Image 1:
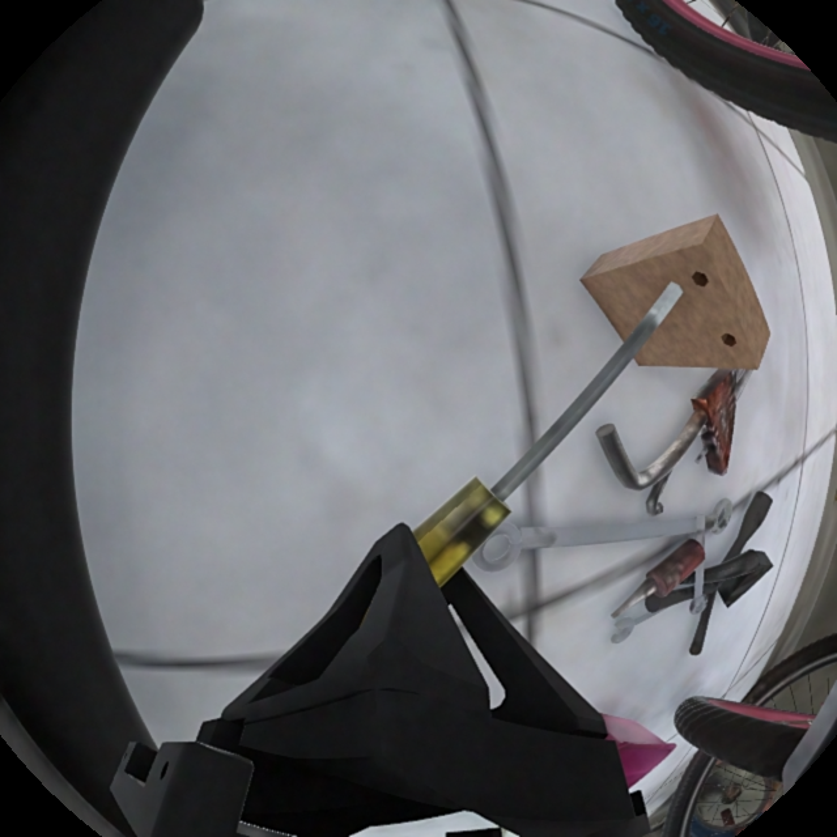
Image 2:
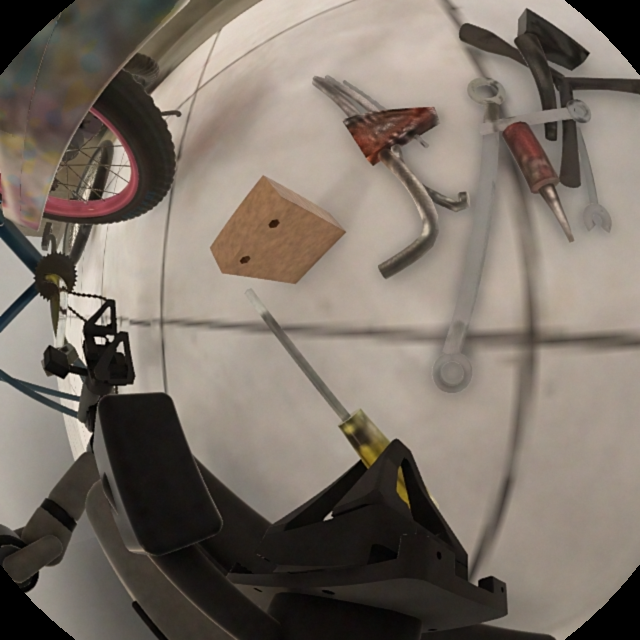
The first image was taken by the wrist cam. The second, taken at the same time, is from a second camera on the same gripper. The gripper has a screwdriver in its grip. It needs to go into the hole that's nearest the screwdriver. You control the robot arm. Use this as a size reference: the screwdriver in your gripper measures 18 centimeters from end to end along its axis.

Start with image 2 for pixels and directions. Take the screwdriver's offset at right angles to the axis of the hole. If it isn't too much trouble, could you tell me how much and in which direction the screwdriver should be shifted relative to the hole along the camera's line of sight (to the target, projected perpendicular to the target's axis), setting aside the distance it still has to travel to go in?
4.1 mm toward the camera
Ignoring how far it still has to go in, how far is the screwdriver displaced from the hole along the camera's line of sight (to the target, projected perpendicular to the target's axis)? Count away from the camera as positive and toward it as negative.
+4.1 mm
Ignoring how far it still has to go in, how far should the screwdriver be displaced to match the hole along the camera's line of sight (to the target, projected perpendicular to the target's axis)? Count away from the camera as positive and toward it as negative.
-4.1 mm
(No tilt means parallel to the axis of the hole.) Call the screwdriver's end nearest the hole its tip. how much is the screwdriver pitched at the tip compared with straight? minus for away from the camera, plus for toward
+5°
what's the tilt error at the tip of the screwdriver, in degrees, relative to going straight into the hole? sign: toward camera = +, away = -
+5°
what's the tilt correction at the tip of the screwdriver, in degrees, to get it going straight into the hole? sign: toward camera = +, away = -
-5°
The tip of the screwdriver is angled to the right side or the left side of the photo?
It is angled to the left side.
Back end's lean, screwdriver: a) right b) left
a
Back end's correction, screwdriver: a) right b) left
b
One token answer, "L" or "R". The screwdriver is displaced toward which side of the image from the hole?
L
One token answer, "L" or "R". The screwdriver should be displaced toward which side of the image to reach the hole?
R
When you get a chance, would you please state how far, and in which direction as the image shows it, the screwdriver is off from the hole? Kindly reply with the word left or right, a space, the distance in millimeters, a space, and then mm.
left 8.0 mm
